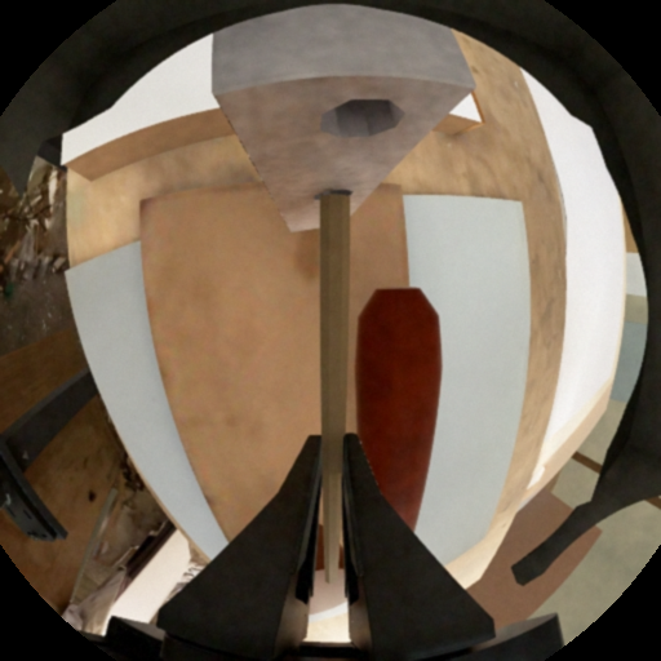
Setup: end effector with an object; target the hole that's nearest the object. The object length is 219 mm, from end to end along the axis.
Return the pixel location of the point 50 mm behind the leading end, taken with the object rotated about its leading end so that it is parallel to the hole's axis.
(357, 361)
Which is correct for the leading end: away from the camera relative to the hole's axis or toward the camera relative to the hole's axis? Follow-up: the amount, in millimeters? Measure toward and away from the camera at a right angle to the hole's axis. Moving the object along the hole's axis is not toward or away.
Toward, 7 mm
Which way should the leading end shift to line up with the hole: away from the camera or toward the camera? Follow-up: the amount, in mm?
Away, 7 mm
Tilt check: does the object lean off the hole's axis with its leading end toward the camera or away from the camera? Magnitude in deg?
Toward, 1.1°
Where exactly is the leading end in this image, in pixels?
(334, 197)
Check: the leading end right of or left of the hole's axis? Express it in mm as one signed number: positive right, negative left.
0
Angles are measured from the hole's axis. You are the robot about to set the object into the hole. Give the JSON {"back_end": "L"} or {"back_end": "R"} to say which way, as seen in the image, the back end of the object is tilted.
{"back_end": "L"}
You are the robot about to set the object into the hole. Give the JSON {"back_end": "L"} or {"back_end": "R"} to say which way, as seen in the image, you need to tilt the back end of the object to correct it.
{"back_end": "R"}
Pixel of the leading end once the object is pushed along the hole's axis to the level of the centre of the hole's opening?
(333, 189)
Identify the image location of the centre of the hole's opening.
(333, 195)
